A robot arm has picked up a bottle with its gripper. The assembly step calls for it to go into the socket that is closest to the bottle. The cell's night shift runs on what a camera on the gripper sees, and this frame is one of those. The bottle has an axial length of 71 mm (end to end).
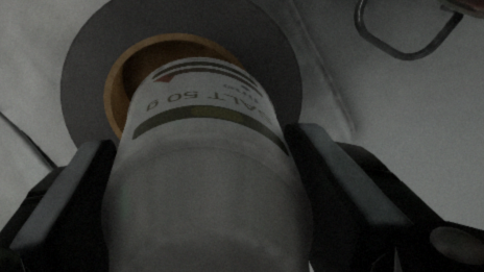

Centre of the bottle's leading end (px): x=200, y=125
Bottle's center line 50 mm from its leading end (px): x=205, y=229
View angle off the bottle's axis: 23 degrees
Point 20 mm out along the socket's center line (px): x=177, y=129
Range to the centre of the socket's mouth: 13.9 cm
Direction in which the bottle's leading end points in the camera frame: [0.08, -0.28, 0.96]
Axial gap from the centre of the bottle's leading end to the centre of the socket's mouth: 21.1 mm
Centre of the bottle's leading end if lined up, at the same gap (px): x=177, y=131
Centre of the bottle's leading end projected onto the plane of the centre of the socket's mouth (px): x=198, y=99
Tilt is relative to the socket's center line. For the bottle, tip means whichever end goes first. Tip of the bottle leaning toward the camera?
No
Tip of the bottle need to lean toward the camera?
Yes
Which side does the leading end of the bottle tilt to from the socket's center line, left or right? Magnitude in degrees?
Right, 1 degree
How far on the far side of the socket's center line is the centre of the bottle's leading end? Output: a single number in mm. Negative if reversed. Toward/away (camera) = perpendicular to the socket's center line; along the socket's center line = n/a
-2.0
